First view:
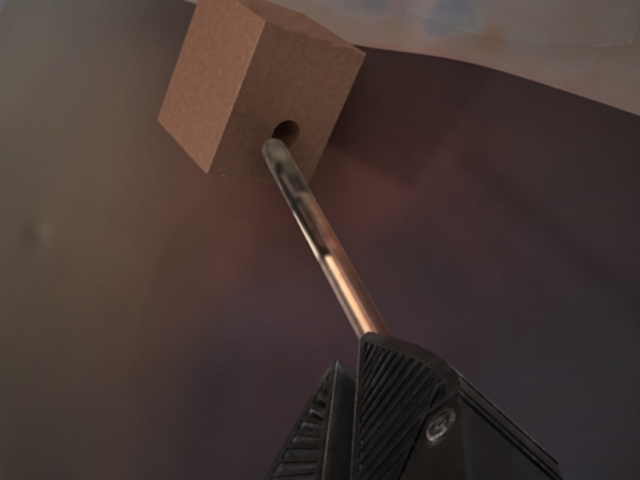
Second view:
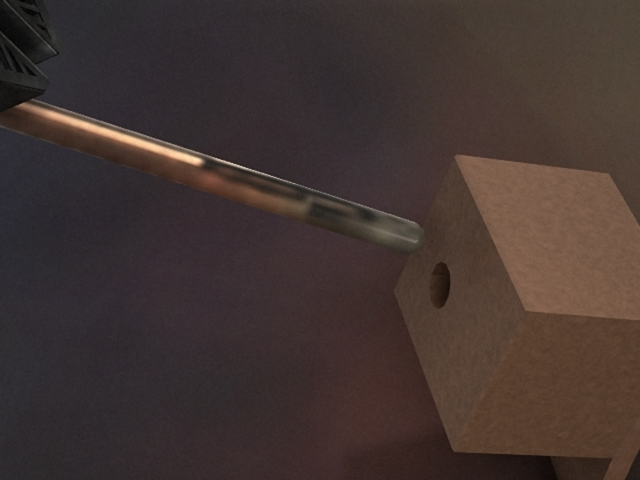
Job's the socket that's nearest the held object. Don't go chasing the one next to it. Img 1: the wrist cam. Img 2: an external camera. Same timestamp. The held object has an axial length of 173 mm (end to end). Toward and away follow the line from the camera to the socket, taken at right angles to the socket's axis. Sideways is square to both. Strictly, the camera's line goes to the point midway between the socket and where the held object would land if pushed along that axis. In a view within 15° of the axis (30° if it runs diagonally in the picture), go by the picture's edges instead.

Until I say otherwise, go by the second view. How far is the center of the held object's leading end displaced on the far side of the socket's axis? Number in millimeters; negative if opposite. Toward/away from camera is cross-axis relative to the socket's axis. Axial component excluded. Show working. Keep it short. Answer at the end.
The second view: leading end at (419, 241), socket at (439, 285)
The first view: leading end at (270, 144), socket at (285, 135)
Let g be the gap along the axis, d the offset away from the second view's camera, and s the offset downward in the second view
s ≈ -9.5 mm
In the second view it looks 5.4 mm out along the axis: 0.9 g + 0.44 d + 0.01 s = 5.4
In the first view it looks 5.5 mm across the axis (down is positive): 0.46 d - 0.89 s = 5.5
Solving: g = 9.2 mm, d = -6.4 mm
Final answer: -6.4
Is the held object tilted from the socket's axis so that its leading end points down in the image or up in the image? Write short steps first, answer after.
Leading end at (419, 241)
50 mm back along its center line: (208, 174)
If it were straight, that would be at (205, 220)
The difference has a component of 46.7 px up in the image
At about 4.68 px/mm, that's 46.7 / 4.68 = 10.0 mm
Its back end leans asin(10.0 / 50) = 12° that way, so its leading end points down in the image
Final answer: down
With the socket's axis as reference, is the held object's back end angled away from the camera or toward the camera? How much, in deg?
away, 6 degrees
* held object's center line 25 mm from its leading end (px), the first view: (298, 195)
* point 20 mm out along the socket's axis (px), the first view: (317, 162)
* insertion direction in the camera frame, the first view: [-0.53, -0.53, 0.66]
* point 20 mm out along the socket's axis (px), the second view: (360, 278)
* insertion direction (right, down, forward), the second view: [0.93, 0.09, 0.35]
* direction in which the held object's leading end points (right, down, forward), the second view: [0.93, 0.29, 0.25]
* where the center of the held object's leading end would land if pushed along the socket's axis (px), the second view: (456, 245)
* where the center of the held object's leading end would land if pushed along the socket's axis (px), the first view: (257, 132)
